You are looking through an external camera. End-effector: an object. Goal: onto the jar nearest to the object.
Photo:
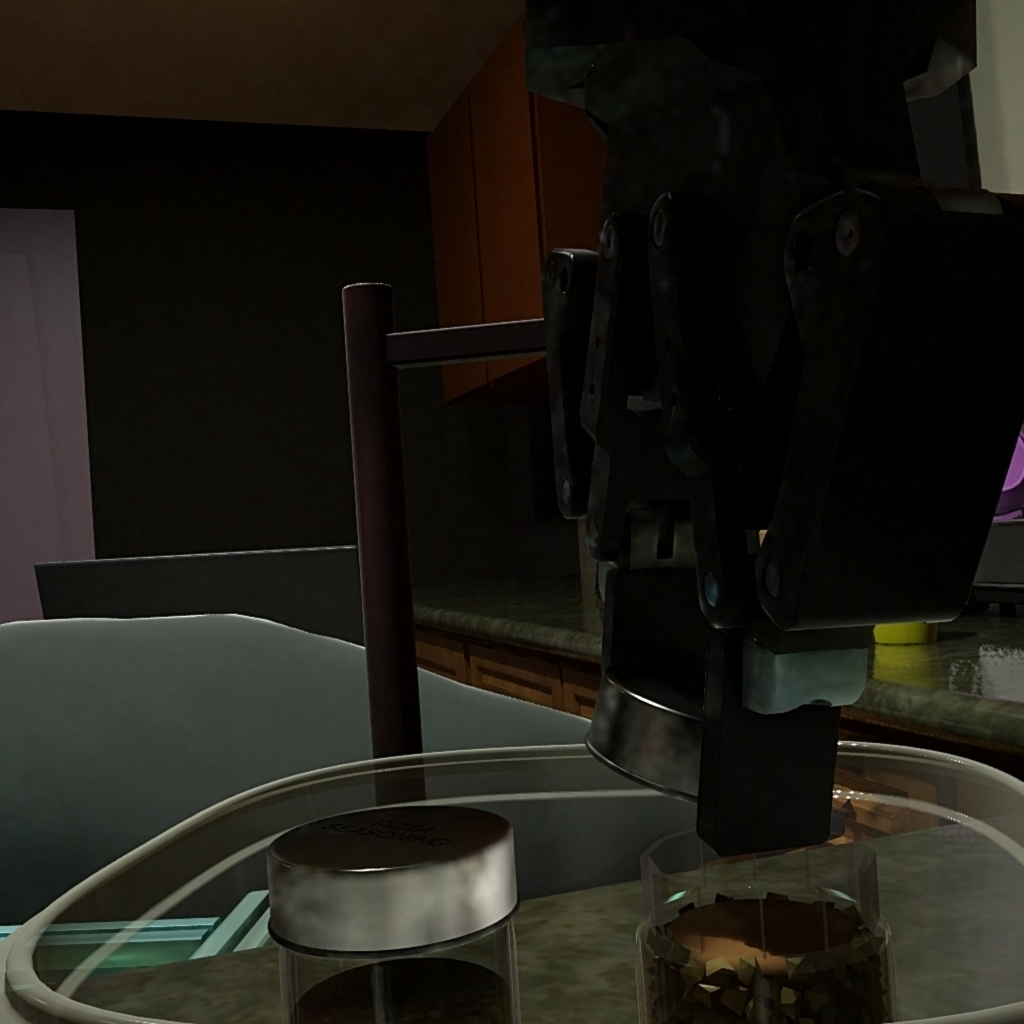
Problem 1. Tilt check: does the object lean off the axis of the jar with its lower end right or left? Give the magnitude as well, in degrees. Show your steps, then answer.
Lower end at [701, 771]
10 mm back along its center line: [714, 719]
If it were straight, that would be at [698, 716]
The difference has a component of 16.0 px right
At about 5.49 px/mm, that's 16.0 / 5.49 = 2.9 mm
Its tail end leans asin(2.9 / 10) = 17° that way, so its lower end points left
So: left, 17°

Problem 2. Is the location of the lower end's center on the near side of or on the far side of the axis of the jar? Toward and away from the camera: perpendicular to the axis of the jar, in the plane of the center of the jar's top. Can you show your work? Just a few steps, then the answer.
Lower end at [701, 771], jar at [755, 852]
Gap along the axis ≈ 8.7 mm
Pushed straight on, it lands at [704, 818]
Its miss has a component of 35.5 px to the far side
Scale that way ≈ 1.55 px/mm
Offset = 35.5 / 1.55 = 22.9 mm
So: far side

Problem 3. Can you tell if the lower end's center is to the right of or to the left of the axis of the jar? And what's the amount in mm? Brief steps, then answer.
Lower end at [701, 771], jar at [755, 852]
Gap along the axis ≈ 8.7 mm
Pushed straight on, it lands at [704, 818]
Its miss has a component of 47.8 px left
Scale that way ≈ 5.82 px/mm
Offset = 47.8 / 5.82 = 8.2 mm
So: left, 8.2 mm

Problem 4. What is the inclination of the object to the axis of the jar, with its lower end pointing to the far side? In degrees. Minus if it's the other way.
4
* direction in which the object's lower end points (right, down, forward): [-0.21, 0.97, 0.10]
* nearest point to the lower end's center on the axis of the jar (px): [751, 799]
